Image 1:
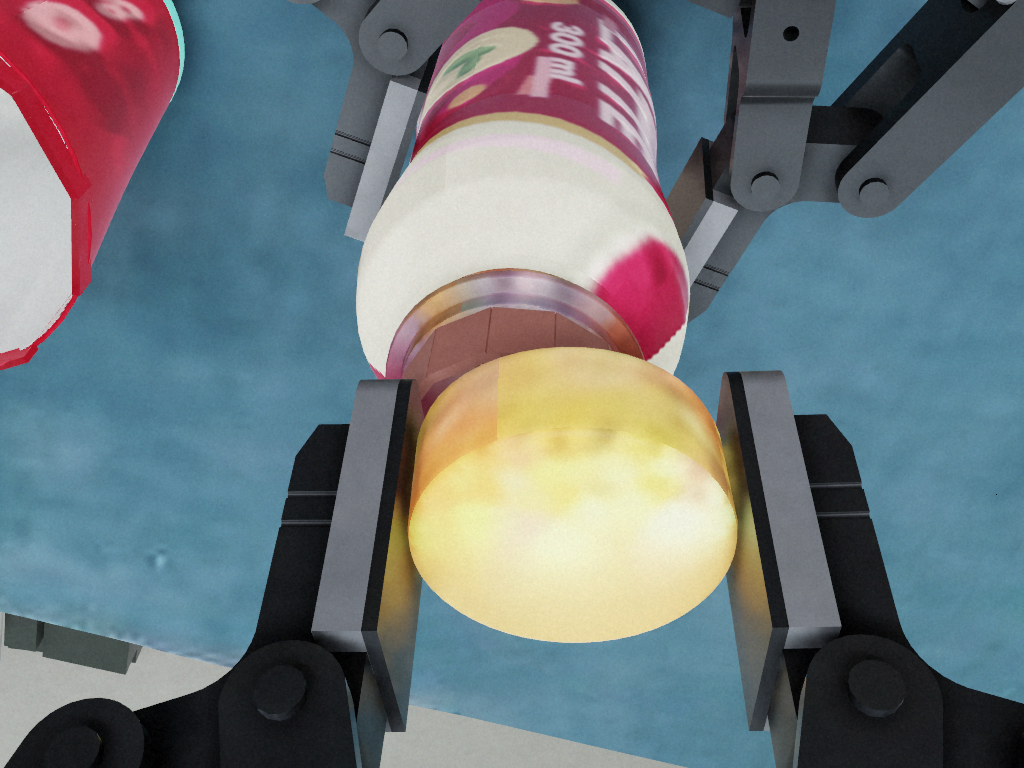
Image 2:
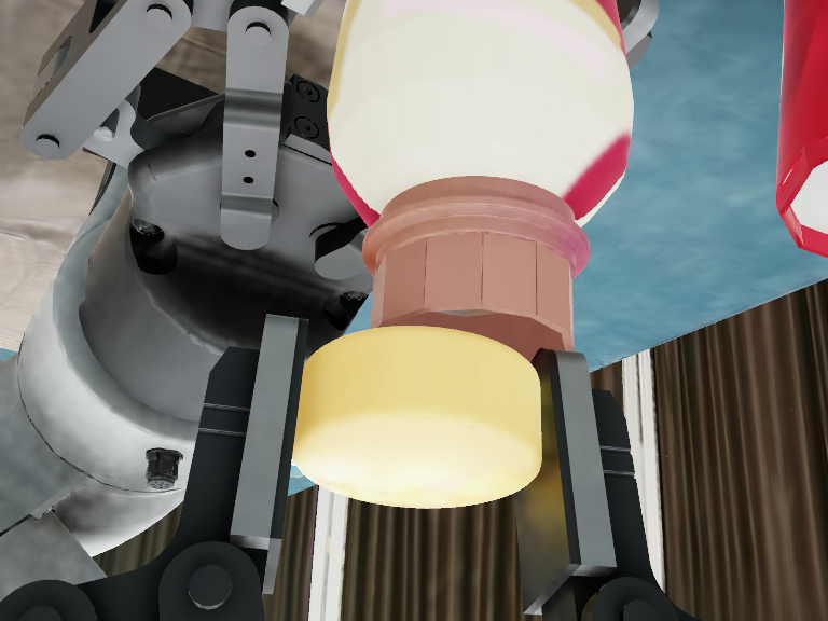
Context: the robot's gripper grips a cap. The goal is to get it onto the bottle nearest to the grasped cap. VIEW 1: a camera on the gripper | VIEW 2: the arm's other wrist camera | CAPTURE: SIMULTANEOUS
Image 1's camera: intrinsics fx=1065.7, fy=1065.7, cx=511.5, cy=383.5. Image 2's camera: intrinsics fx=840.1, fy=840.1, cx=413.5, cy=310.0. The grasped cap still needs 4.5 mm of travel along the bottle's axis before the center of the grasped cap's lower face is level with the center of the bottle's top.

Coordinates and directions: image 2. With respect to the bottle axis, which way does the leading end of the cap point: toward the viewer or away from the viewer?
away

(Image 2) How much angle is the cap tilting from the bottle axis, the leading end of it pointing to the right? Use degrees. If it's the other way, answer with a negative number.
-1

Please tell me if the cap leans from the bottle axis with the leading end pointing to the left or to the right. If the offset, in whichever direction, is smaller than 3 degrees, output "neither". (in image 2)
neither

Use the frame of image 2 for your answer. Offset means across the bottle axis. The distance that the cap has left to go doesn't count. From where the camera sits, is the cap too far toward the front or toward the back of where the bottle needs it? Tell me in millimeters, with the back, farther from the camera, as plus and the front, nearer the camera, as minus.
+1.9 mm

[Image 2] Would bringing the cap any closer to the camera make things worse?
No

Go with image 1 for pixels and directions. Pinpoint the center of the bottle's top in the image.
[512, 456]

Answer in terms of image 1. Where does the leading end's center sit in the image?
[566, 455]

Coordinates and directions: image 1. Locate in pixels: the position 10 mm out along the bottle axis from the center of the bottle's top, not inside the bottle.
[510, 504]

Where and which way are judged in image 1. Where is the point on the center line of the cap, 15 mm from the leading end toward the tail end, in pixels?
[568, 544]

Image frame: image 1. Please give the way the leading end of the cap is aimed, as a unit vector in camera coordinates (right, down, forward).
[0.03, -0.64, 0.77]

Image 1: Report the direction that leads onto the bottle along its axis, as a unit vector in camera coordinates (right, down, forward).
[0.03, -0.54, 0.84]

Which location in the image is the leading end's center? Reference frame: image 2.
[422, 375]

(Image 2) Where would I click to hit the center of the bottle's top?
[471, 348]

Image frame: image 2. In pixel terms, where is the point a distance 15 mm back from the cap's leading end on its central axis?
[419, 463]

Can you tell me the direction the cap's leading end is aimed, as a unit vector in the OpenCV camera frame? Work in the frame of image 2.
[0.04, -0.86, 0.51]

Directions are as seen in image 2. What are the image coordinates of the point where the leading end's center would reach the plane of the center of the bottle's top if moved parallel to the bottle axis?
[424, 349]

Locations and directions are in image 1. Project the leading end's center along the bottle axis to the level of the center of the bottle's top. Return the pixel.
[566, 435]
